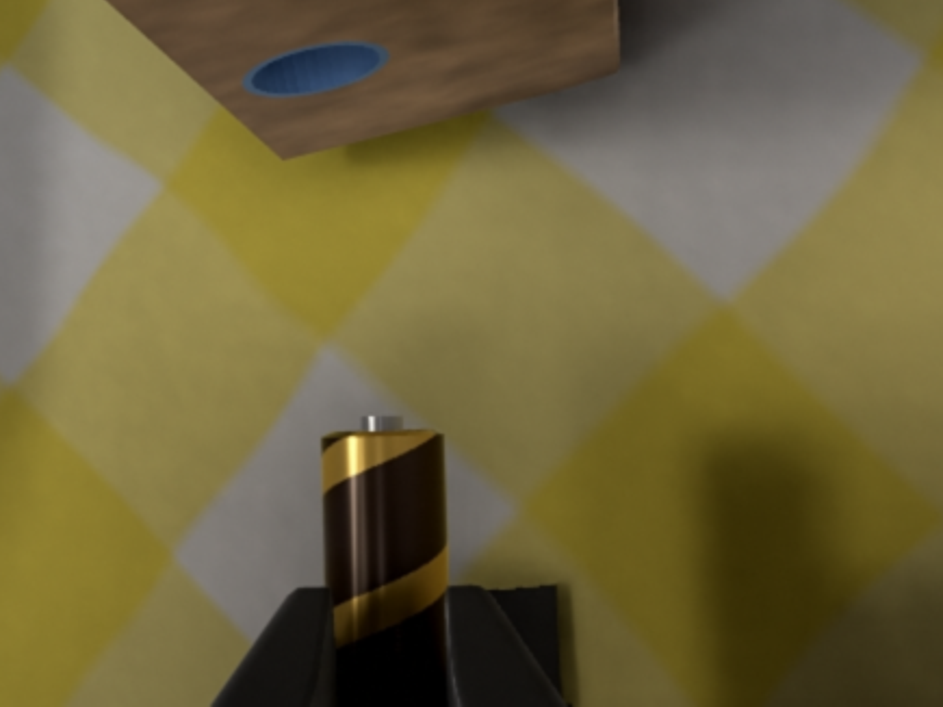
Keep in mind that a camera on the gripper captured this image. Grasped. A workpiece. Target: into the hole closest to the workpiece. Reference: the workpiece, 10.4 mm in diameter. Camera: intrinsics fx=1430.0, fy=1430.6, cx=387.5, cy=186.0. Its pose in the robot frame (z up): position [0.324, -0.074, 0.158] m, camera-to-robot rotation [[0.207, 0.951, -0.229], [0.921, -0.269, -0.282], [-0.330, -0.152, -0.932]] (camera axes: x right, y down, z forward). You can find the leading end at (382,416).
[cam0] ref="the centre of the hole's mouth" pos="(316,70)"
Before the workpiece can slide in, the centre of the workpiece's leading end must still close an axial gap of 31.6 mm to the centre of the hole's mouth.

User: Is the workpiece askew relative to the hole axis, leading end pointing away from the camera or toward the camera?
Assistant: toward
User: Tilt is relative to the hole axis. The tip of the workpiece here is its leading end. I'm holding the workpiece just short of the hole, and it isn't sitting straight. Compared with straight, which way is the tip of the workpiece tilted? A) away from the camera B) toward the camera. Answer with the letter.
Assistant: B
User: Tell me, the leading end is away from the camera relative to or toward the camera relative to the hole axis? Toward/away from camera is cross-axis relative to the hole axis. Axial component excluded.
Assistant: toward
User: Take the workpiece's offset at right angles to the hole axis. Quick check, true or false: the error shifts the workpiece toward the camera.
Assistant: True
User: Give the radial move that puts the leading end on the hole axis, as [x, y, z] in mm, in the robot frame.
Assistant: [0.0, -0.1, -1.9]
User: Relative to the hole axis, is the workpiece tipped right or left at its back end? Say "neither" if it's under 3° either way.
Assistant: left
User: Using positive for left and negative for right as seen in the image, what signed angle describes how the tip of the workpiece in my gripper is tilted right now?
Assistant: -10°
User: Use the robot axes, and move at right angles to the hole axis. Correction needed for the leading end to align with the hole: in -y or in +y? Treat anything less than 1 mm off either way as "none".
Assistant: none
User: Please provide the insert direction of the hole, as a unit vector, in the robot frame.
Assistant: [-1.00, 0.00, 0.00]
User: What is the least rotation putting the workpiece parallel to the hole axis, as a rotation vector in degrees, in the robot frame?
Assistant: [0, -1, 11]
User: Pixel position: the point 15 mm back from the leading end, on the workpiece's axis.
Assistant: (387,600)
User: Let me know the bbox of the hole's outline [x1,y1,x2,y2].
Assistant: [251, 45, 380, 93]
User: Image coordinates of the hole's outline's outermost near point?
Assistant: (311,49)
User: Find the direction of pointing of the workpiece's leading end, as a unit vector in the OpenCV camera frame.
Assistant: [-0.03, -0.99, 0.16]
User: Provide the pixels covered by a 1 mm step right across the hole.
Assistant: 11.1
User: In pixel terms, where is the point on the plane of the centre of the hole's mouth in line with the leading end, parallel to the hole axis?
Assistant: (308,65)
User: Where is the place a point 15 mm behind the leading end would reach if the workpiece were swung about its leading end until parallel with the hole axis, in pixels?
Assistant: (420,597)
